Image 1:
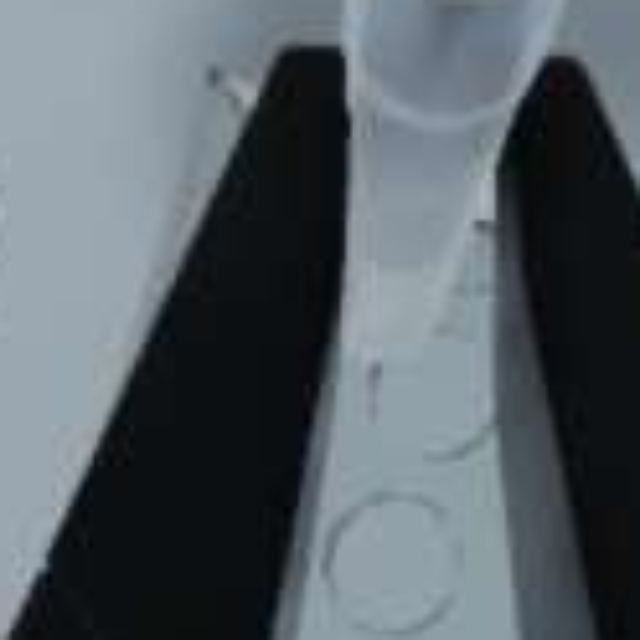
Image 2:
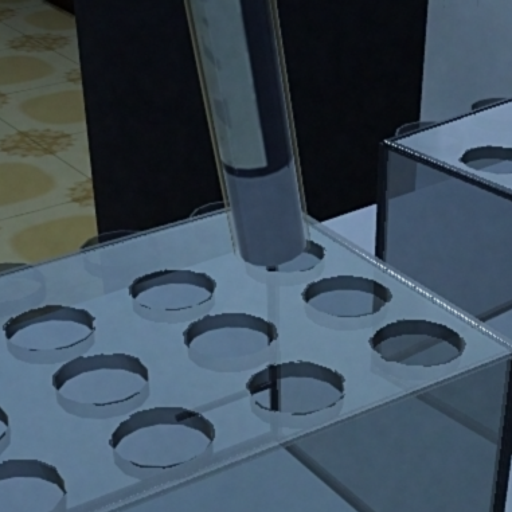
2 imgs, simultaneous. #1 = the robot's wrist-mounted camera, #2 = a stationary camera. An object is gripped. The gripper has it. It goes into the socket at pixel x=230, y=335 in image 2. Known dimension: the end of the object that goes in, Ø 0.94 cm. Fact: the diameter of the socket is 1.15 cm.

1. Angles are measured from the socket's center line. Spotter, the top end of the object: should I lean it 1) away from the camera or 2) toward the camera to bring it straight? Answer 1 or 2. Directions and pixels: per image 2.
1
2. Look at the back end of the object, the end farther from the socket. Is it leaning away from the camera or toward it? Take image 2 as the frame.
Toward it
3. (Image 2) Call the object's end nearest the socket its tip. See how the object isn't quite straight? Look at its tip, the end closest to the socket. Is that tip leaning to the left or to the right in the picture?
Right
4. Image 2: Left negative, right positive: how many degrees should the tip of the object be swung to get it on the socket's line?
-8°
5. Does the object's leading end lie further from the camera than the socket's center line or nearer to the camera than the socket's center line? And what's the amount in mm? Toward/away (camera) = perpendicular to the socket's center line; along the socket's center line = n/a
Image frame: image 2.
1.8 mm nearer
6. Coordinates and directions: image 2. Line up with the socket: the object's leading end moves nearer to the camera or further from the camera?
further
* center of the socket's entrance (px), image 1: x=434, y=391
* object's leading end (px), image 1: x=384, y=309
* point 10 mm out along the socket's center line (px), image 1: x=419, y=375
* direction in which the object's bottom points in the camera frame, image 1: [-0.14, 0.34, 0.93]
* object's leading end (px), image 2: x=272, y=247
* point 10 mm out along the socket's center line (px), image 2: x=228, y=265
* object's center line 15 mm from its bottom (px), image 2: x=253, y=135
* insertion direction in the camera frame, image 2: [0.00, 0.79, 0.61]
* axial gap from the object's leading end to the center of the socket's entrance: 13.2 mm
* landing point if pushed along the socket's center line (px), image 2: x=273, y=341
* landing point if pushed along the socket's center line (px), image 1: x=406, y=334
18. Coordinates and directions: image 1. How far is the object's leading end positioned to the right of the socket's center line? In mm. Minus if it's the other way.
-2.7
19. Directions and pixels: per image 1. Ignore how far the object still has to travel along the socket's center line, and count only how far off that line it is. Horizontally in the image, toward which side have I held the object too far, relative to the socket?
The left.
